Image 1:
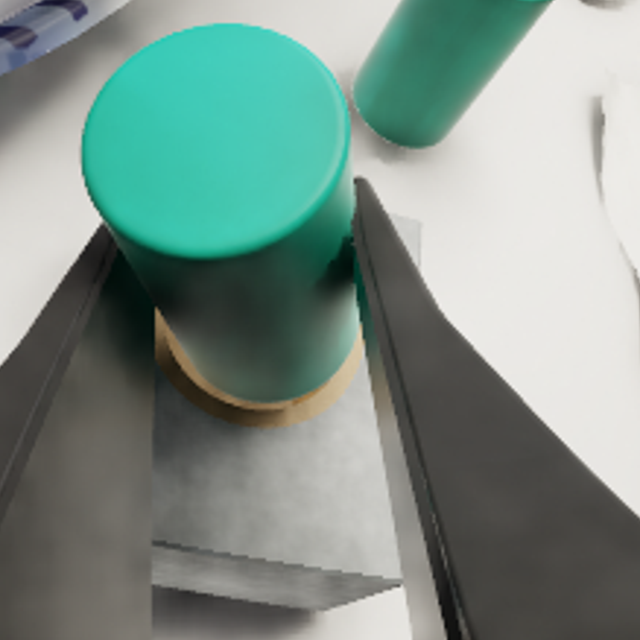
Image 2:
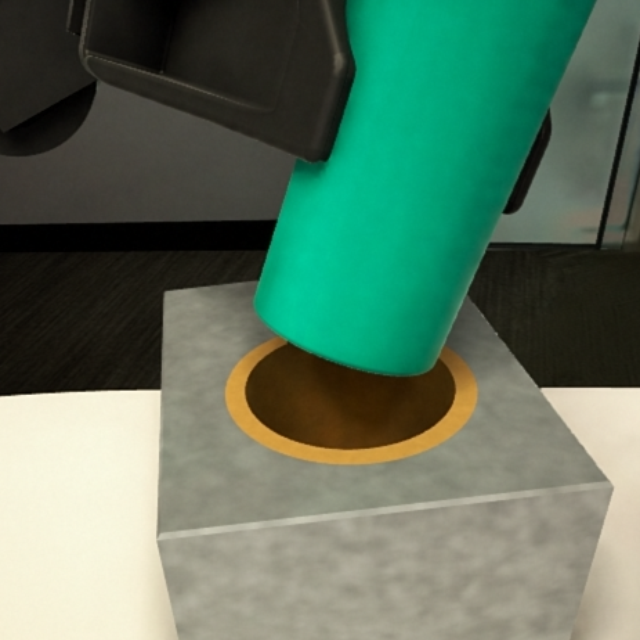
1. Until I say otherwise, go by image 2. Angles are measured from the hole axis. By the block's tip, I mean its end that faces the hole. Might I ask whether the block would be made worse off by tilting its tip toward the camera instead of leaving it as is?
Yes
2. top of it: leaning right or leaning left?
right
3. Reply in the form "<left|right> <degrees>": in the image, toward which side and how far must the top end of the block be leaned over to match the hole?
left 20
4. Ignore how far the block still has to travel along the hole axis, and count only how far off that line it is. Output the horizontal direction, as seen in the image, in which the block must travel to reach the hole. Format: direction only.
right
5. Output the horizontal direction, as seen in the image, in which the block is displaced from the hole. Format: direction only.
left
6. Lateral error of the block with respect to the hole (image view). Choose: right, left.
Left
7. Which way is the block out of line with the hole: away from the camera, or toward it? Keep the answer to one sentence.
It is out of line away from the camera.
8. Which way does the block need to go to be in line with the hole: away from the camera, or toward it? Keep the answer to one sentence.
It needs to go toward the camera.
